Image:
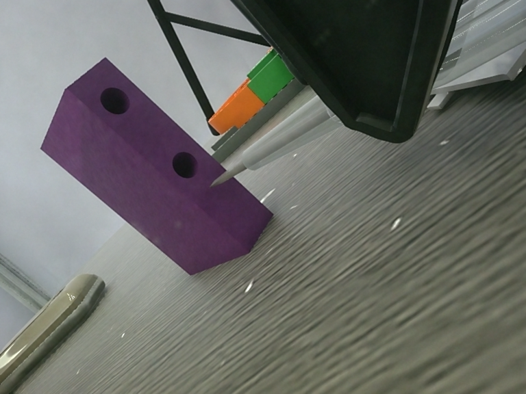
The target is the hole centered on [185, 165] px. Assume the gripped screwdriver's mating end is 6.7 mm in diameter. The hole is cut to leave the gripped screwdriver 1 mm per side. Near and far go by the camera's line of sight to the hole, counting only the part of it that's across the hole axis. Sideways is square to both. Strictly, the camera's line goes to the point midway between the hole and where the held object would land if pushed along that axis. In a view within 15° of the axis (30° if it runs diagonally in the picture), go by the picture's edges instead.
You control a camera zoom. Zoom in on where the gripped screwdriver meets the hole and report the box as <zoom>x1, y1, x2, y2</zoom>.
<zoom>170, 140, 280, 250</zoom>
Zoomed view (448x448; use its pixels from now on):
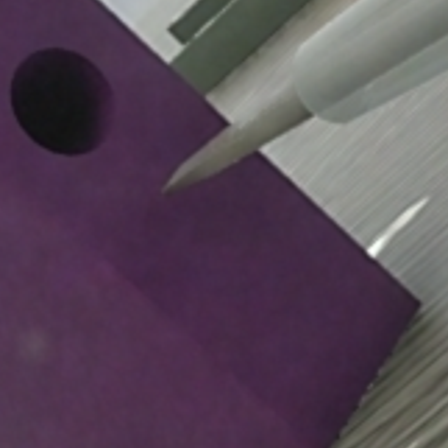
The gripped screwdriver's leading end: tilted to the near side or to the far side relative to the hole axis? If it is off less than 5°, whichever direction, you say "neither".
neither
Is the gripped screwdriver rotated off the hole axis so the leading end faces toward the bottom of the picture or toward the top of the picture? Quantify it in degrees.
1° up
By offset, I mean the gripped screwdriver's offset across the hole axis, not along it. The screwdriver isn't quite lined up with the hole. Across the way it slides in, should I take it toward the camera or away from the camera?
toward
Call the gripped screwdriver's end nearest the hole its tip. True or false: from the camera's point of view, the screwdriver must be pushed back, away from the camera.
False
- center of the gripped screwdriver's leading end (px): (173, 181)
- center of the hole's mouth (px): (63, 101)
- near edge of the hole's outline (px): (23, 131)
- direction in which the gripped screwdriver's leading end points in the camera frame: [-0.53, 0.26, 0.80]
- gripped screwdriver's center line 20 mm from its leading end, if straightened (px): (306, 87)
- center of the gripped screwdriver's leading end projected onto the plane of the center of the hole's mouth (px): (157, 192)
